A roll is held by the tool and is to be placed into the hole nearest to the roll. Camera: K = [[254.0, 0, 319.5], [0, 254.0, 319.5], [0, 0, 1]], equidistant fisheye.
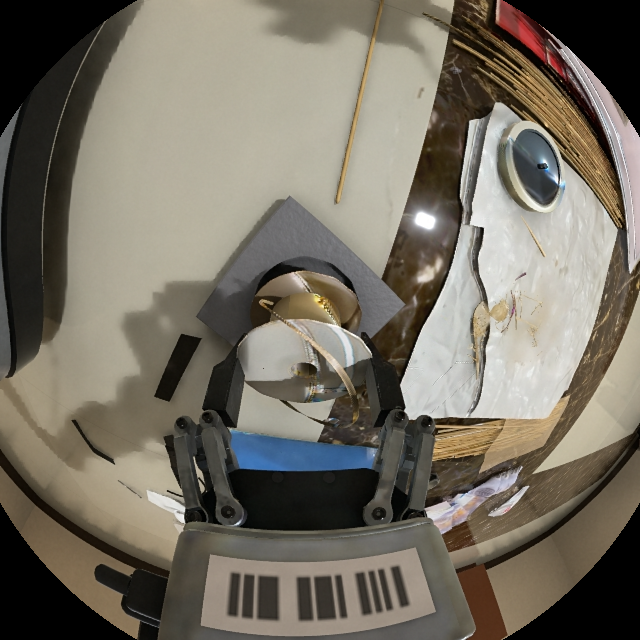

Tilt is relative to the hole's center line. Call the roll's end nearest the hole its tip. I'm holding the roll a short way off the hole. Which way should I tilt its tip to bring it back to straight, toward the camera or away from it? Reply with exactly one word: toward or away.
away
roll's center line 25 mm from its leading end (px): (305, 346)
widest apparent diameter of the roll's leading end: 111 px
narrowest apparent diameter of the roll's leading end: 83 px

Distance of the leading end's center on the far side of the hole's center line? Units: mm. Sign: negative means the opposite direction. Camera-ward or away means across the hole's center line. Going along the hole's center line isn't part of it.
0.4
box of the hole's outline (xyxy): [251, 257, 359, 357]
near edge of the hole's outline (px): (308, 256)
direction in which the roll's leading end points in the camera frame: [-0.02, -0.68, 0.74]
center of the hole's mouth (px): (305, 310)
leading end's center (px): (305, 319)
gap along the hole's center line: 14.7 mm
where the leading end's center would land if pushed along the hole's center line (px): (306, 311)
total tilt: 20°
